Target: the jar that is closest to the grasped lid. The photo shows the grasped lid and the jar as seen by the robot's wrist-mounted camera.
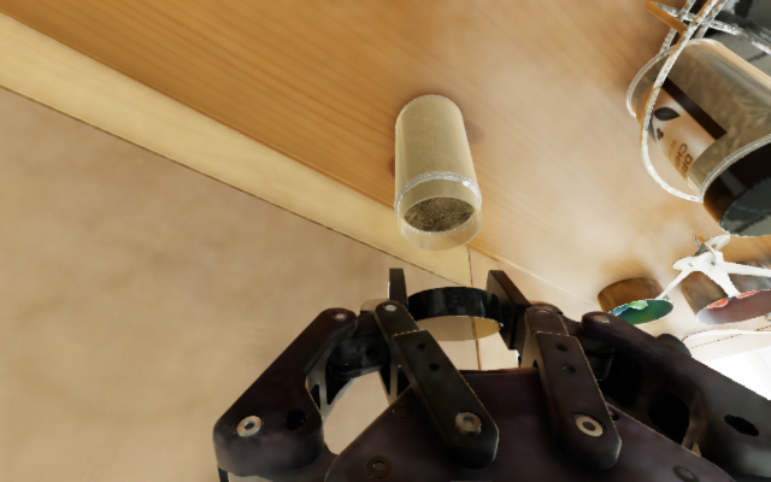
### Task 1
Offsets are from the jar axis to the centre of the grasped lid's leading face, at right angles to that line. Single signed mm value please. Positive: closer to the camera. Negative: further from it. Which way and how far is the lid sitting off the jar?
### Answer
-22.6

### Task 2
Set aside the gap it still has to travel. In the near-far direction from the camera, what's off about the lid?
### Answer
It's too far from the camera.

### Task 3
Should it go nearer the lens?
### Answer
Yes

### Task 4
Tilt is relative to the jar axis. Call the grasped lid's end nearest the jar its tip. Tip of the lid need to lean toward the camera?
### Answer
No
